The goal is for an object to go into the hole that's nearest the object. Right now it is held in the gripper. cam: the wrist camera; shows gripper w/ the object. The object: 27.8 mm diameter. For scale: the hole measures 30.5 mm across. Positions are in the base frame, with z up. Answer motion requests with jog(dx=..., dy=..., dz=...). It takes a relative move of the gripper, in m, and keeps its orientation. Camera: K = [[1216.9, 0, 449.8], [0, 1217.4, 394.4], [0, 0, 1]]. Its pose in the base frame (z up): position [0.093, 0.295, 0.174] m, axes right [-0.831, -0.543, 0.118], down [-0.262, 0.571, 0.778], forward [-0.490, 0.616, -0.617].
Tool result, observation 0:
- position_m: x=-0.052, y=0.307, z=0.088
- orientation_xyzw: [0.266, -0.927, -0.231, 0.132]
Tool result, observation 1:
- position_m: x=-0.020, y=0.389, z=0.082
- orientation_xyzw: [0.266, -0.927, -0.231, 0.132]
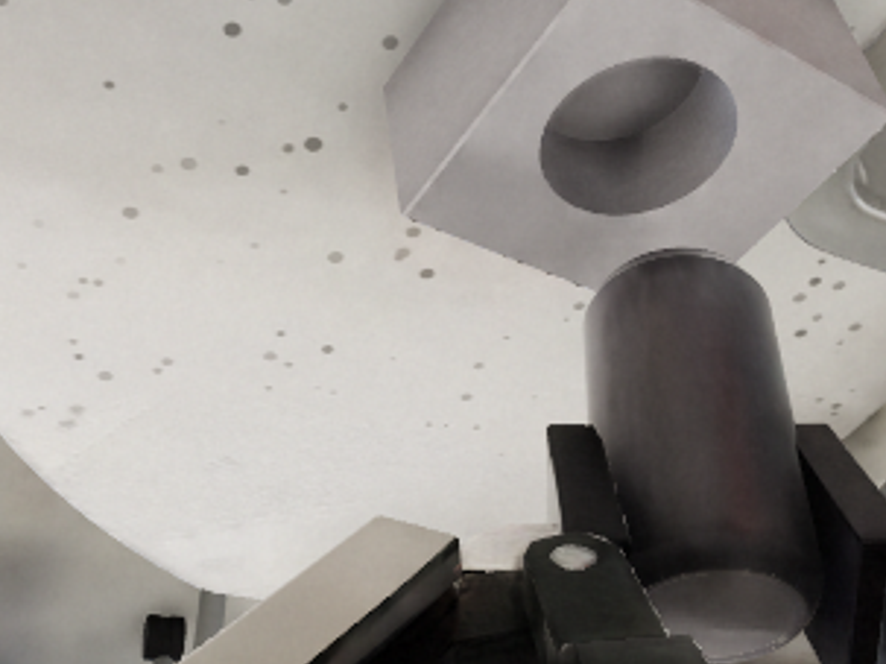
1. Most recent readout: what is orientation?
[0.266, -0.927, -0.231, 0.132]

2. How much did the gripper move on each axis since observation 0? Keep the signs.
x=0.032, y=0.082, z=-0.006

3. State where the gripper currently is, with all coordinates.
x=-0.020, y=0.389, z=0.082

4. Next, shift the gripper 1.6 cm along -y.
jog(dx=0.000, dy=-0.016, dz=0.000)

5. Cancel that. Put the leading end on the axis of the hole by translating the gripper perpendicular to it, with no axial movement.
jog(dx=0.010, dy=-0.011, dz=0.000)
